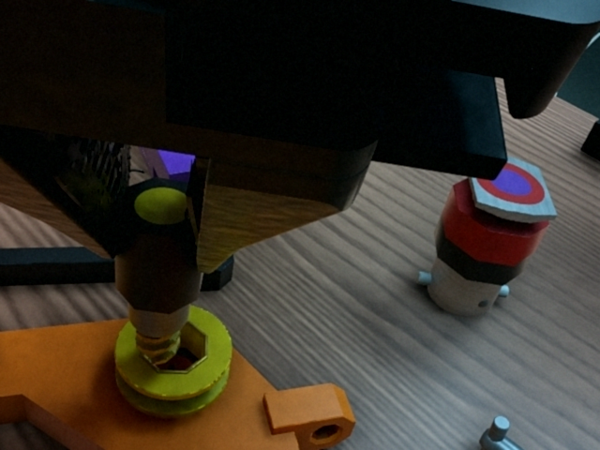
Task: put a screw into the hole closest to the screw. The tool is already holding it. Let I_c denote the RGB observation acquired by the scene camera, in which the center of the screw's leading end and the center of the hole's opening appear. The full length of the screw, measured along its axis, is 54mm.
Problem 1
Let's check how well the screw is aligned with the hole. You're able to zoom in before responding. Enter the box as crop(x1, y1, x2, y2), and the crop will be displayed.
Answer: crop(90, 250, 290, 450)
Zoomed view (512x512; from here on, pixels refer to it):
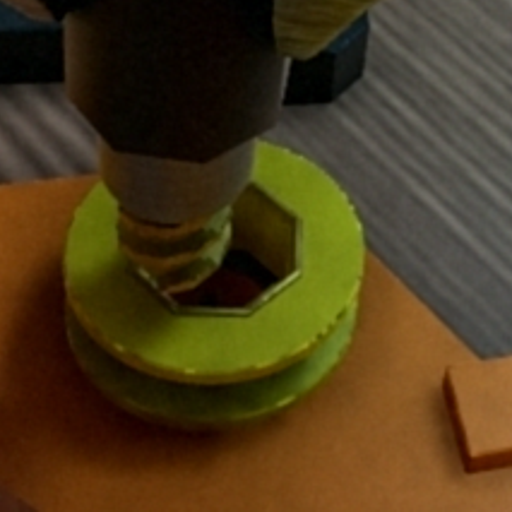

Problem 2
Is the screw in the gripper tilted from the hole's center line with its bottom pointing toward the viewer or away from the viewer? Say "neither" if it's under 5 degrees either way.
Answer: neither

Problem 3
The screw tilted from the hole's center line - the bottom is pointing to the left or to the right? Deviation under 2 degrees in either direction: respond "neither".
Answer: neither

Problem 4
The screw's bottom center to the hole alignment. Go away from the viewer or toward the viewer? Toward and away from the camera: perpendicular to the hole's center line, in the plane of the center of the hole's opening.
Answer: Away

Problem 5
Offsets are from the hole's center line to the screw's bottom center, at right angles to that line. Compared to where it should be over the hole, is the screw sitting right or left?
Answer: left

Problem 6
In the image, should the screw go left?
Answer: No
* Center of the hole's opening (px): [216, 243]
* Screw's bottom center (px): [172, 253]
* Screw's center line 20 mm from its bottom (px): [178, 133]
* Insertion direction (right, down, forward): [-0.16, 0.75, 0.64]
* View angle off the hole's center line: 38 degrees
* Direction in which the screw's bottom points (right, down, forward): [-0.17, 0.74, 0.65]
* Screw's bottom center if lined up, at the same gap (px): [217, 220]
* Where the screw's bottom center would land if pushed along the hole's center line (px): [172, 275]
